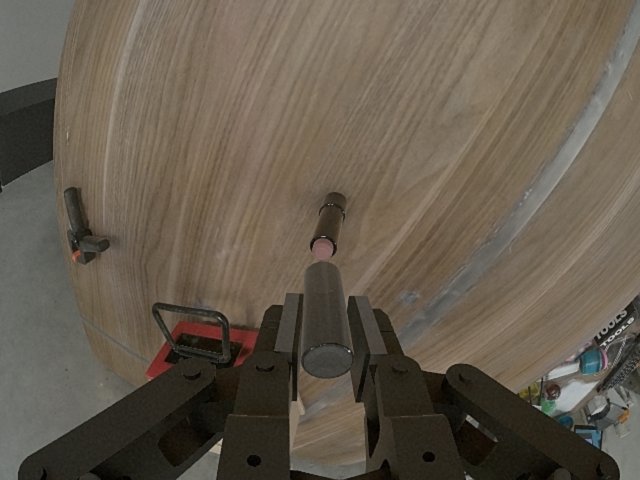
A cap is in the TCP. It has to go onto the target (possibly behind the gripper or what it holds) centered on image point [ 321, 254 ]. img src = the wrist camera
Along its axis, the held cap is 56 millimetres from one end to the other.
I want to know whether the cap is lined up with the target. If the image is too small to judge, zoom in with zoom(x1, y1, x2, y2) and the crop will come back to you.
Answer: zoom(260, 210, 380, 330)
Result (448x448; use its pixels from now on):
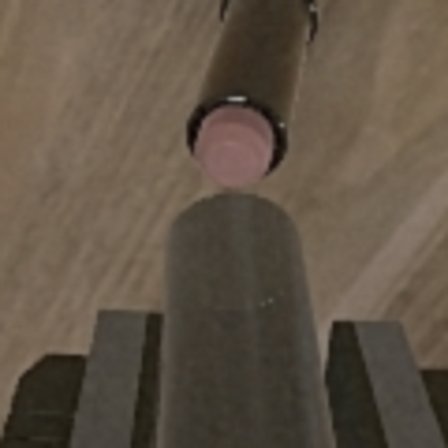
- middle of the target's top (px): (229, 165)
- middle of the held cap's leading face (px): (232, 253)
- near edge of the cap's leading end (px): (246, 192)
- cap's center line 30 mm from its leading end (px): (241, 393)
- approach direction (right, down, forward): [0.16, -0.52, 0.84]
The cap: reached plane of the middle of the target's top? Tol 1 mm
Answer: no
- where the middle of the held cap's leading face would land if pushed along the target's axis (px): (252, 169)
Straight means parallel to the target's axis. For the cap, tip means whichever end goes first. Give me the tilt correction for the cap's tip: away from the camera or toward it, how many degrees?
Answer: Toward the camera, 11°
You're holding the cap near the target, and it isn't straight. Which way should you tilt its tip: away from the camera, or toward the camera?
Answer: toward
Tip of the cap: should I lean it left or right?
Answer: Right.
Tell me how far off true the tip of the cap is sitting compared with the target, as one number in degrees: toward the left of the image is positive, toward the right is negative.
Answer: 8°
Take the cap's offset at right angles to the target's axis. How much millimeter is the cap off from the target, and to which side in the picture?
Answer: 3.5 mm to the right
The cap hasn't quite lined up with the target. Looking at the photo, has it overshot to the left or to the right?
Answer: It has overshot to the right.
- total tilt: 14°
